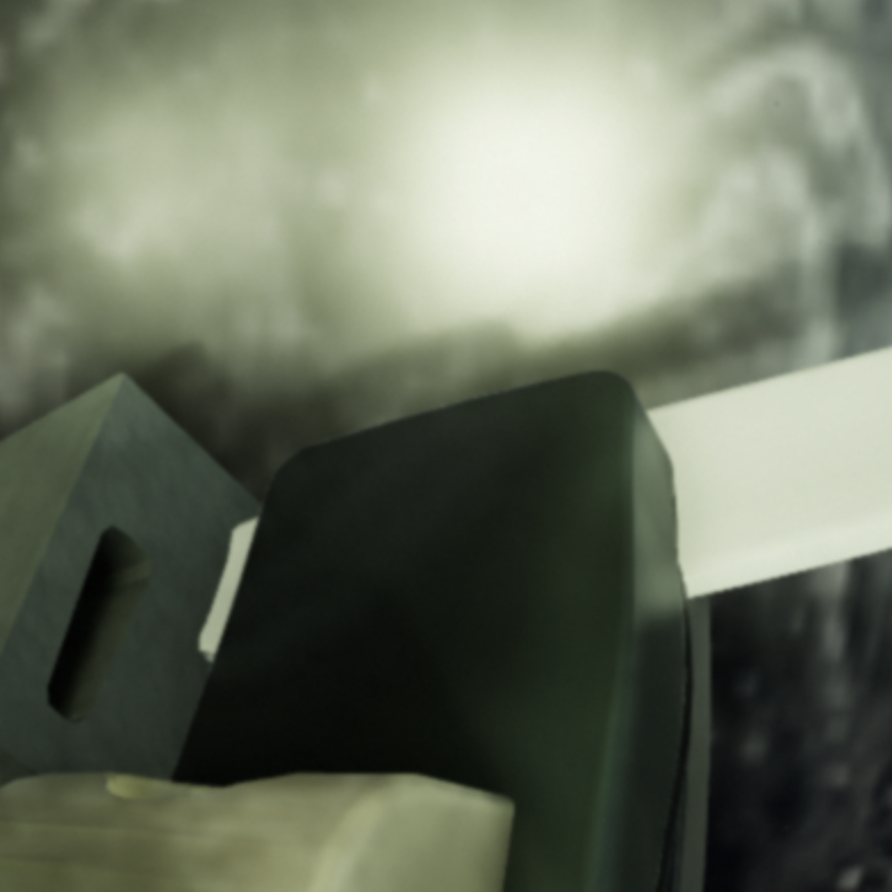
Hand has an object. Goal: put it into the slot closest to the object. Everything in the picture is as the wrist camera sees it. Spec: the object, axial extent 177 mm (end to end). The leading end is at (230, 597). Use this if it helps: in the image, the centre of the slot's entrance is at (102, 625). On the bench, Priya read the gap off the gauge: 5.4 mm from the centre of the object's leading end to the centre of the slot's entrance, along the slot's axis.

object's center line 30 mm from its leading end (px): (708, 499)
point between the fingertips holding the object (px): (496, 499)
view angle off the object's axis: 53°
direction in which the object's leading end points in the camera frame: [-0.85, 0.25, 0.46]
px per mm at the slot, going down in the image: 16.3
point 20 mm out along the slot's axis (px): (361, 533)
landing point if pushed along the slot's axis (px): (171, 617)
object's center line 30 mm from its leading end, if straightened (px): (680, 432)

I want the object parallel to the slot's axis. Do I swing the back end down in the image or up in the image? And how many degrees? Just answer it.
up, 7°

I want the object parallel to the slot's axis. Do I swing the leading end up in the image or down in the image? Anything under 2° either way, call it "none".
down

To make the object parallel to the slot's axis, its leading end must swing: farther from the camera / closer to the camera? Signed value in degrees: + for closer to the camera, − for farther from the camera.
-3

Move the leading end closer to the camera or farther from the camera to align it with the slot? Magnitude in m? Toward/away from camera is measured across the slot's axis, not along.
closer, 0.006 m

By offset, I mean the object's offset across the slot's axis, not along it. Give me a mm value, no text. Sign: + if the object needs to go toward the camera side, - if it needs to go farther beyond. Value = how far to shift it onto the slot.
6
